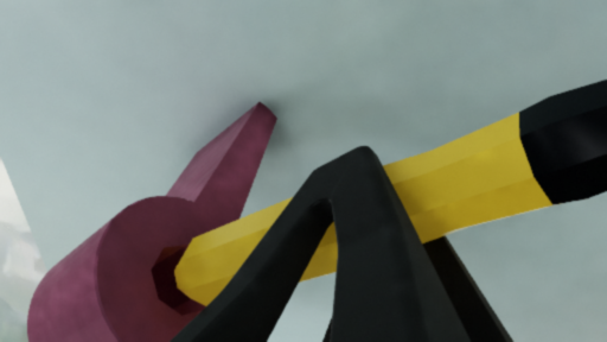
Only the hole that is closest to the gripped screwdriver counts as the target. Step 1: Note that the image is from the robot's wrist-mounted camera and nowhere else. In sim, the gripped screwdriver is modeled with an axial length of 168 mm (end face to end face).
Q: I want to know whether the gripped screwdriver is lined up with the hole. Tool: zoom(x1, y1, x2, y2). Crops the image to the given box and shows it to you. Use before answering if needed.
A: zoom(110, 190, 250, 330)
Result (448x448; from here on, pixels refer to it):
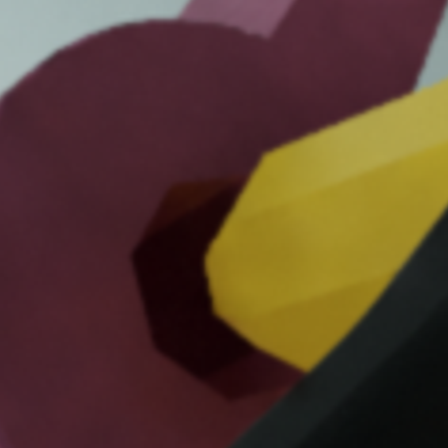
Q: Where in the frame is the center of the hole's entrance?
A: [238, 283]
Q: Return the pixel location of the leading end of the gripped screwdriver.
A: [263, 275]
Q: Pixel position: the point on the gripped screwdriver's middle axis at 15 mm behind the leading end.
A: [373, 238]
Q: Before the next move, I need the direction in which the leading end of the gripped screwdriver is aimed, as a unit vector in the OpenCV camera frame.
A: [-0.73, 0.33, 0.61]
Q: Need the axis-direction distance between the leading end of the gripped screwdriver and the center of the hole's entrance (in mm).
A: 1.0
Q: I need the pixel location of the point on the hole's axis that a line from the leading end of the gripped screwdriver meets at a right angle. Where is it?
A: [244, 279]
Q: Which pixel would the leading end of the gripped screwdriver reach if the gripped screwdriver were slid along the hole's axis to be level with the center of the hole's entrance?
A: [256, 279]
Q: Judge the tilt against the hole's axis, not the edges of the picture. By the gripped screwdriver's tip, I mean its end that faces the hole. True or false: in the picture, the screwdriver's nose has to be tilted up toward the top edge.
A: False
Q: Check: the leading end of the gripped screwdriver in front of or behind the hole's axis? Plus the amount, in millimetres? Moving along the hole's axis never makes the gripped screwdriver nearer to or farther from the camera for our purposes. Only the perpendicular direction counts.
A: 1.8 mm behind
